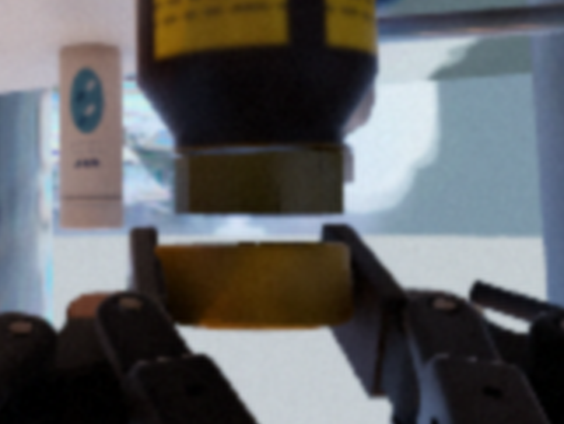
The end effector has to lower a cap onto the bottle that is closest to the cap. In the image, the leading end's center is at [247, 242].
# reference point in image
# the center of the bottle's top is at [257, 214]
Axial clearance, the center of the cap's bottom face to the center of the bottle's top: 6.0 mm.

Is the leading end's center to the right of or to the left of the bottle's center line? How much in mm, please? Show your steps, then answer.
Leading end at [247, 242], bottle at [257, 214]
Gap along the axis ≈ 6.0 mm
Pushed straight on, it lands at [246, 214]
Its miss has a component of 11.1 px left
Scale that way ≈ 4.69 px/mm
Offset = 11.1 / 4.69 = 2.4 mm
Answer: left, 2.4 mm

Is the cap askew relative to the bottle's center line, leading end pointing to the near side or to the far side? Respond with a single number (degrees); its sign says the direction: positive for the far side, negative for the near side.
3
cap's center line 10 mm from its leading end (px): [248, 289]
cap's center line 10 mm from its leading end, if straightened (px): [248, 288]
